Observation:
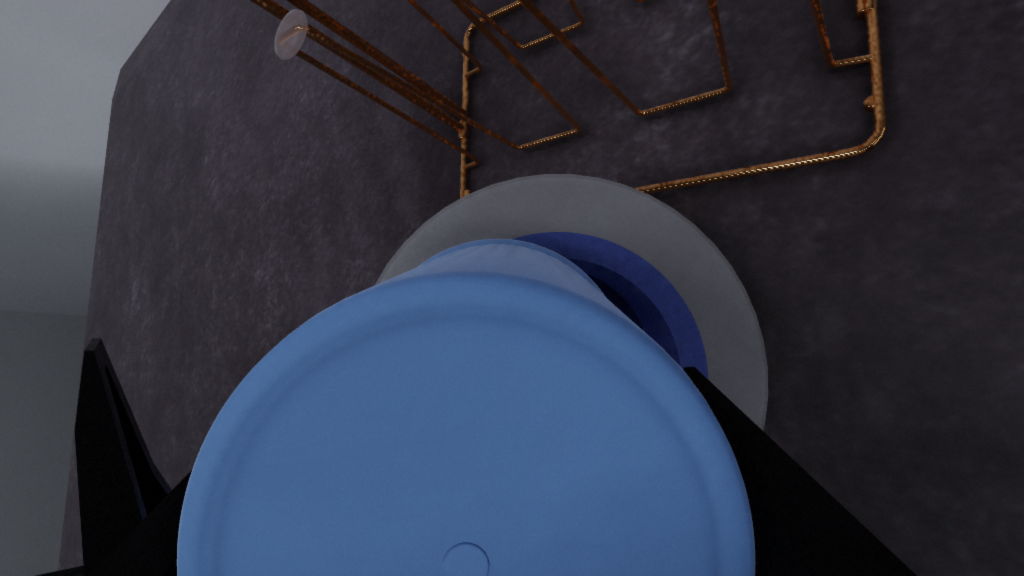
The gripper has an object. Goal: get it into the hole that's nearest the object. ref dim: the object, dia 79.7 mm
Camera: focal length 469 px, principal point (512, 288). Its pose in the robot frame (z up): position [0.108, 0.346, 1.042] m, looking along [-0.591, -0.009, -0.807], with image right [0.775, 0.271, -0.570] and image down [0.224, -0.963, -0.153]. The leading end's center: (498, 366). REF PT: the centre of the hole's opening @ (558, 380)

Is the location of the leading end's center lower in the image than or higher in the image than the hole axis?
Higher
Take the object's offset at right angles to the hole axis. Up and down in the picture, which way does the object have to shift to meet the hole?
Down
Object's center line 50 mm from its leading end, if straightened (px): (487, 395)
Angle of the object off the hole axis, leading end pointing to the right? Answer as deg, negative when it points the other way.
-1
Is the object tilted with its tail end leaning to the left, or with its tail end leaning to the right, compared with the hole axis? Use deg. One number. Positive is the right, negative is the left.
+1
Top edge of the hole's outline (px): (557, 257)
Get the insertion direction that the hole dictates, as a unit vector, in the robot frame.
[-0.57, -0.05, -0.82]
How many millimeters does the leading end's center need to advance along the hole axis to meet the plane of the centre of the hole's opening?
Hard to tell from nearly end-on: probably 0 to 13 mm. A look from the side would help.
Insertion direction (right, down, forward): [0.01, 0.04, 1.00]
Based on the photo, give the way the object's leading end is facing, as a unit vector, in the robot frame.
[-0.59, 0.00, -0.80]
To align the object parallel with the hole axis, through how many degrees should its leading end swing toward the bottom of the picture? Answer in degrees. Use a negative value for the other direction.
+3
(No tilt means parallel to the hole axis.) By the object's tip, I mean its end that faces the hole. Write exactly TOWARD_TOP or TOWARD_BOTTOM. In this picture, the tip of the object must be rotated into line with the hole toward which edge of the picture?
TOWARD_BOTTOM
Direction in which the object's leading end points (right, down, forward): [0.00, -0.01, 1.00]
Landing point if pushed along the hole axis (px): (499, 362)
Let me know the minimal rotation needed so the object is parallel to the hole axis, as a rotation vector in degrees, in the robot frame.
[-2, -2, 2]
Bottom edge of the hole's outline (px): (558, 505)
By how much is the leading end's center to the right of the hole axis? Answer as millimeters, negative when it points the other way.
-19.7
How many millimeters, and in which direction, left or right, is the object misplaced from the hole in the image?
19.7 mm, left
